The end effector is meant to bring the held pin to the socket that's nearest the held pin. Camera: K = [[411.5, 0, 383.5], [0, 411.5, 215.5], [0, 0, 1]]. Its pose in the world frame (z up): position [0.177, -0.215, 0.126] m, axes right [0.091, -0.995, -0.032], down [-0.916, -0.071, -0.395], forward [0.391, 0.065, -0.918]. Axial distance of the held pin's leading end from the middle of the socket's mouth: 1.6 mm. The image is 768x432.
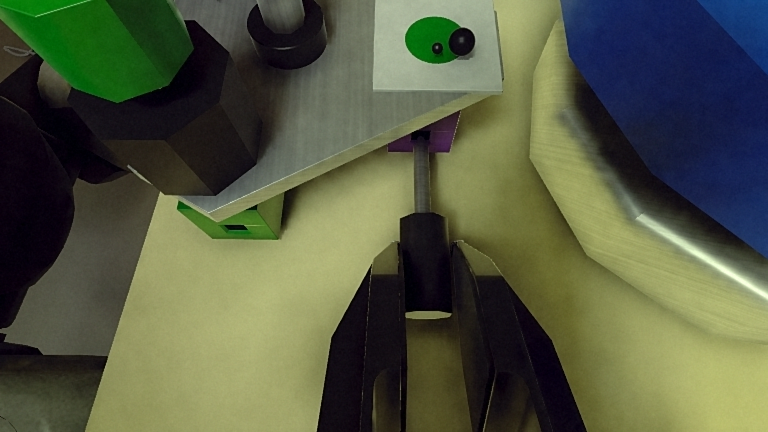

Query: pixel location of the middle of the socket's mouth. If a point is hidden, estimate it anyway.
[420, 136]

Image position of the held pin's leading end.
[420, 137]

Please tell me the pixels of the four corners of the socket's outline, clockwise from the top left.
[411, 131], [430, 131], [429, 141], [411, 141]

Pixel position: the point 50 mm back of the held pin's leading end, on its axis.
[424, 289]

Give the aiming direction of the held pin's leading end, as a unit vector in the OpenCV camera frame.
[0.01, -0.93, 0.38]

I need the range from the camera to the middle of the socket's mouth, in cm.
13.9 cm

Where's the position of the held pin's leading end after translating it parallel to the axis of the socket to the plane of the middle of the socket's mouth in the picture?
[420, 133]

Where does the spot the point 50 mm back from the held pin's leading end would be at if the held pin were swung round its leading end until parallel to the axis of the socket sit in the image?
[422, 289]

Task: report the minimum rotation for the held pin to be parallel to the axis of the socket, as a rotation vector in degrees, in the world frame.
[0, 0, -1]

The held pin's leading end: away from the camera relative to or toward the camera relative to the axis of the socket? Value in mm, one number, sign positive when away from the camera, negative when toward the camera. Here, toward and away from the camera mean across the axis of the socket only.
-2

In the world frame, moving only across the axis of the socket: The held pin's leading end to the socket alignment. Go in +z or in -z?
-z

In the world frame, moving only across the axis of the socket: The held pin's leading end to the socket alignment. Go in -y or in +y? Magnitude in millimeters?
0 mm

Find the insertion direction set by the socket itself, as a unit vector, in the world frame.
[1.00, 0.07, 0.02]

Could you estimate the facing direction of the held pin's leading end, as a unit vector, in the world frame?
[1.00, 0.08, 0.02]

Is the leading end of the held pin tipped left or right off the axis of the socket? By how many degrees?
Left, 1°

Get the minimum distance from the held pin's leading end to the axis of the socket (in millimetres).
2 mm
